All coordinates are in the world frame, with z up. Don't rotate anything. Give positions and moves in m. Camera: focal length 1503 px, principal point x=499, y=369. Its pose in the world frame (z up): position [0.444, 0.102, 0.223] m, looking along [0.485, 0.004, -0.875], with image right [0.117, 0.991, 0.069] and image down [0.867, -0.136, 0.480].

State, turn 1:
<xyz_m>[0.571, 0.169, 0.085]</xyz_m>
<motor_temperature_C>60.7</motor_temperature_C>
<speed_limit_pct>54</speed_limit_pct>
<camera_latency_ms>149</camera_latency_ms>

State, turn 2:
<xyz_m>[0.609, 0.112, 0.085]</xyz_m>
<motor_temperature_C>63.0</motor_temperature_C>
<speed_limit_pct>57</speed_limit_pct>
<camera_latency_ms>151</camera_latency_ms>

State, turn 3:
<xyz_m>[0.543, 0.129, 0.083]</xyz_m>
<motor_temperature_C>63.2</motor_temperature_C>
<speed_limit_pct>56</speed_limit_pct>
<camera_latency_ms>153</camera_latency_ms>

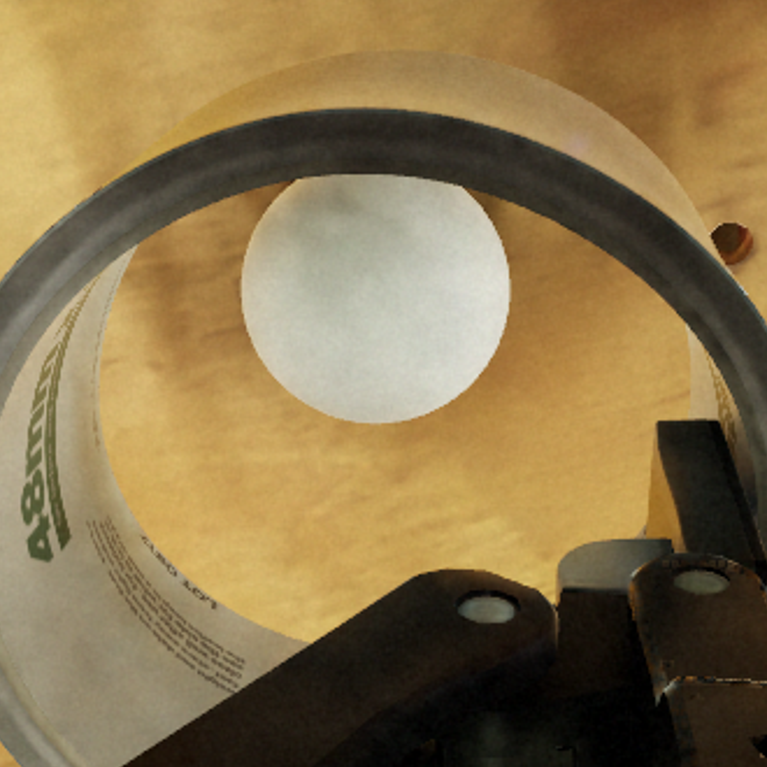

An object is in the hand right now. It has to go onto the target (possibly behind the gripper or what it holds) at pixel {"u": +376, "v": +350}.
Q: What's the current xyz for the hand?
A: [0.543, 0.129, 0.083]
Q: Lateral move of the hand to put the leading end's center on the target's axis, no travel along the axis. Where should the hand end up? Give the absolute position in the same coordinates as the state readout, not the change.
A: [0.542, 0.127, 0.083]
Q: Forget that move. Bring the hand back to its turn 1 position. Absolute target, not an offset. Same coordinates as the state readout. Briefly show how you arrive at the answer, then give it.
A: Now at [0.543, 0.129, 0.083]
Move by [0.028, 0.040, 0.002]
x: 0.543 + 0.028 = 0.571
y: 0.129 + 0.040 = 0.169
z: 0.083 + 0.002 = 0.085
Final answer: [0.571, 0.169, 0.085]
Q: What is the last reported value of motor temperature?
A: 63.2 C
